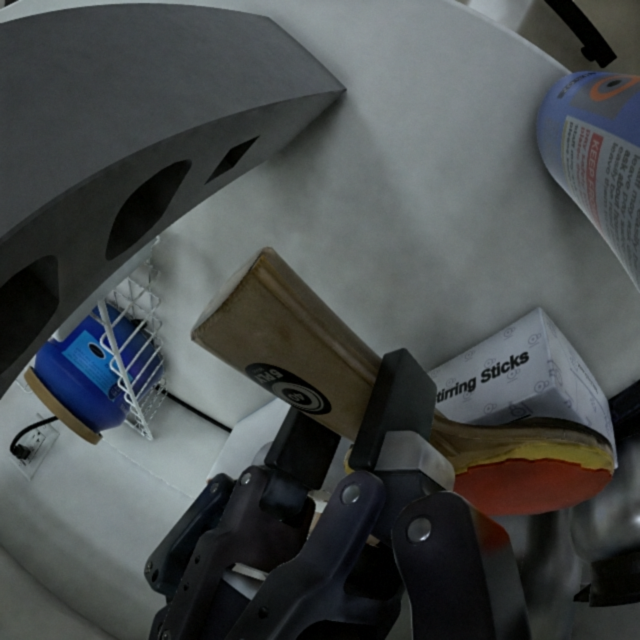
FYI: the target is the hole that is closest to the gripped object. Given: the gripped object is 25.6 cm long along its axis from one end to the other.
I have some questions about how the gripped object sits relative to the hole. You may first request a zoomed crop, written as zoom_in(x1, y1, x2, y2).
zoom_in(0, 130, 380, 510)
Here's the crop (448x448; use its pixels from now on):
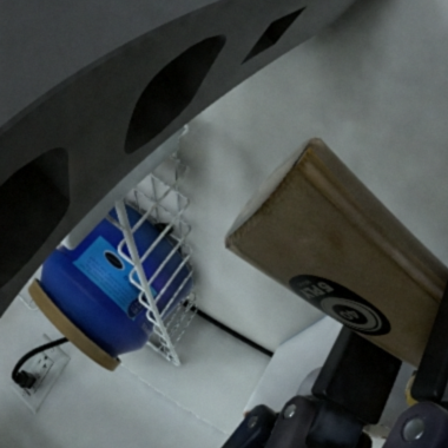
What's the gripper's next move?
Tilt the gripped object's rear end 3.5° toward the bottom of the picture and 2.5° to the near side, pivoting on its leading end. Shift the gripped object 0.6 mm toward the top of the picture. Then guide it straight in.
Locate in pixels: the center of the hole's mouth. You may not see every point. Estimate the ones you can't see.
(172, 96)
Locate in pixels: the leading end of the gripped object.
(261, 190)
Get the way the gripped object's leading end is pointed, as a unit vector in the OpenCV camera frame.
[-0.68, -0.61, -0.39]
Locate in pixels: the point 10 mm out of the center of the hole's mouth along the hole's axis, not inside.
(202, 127)
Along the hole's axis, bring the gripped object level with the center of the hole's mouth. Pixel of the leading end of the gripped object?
(170, 99)
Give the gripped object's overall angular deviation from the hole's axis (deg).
4.2°
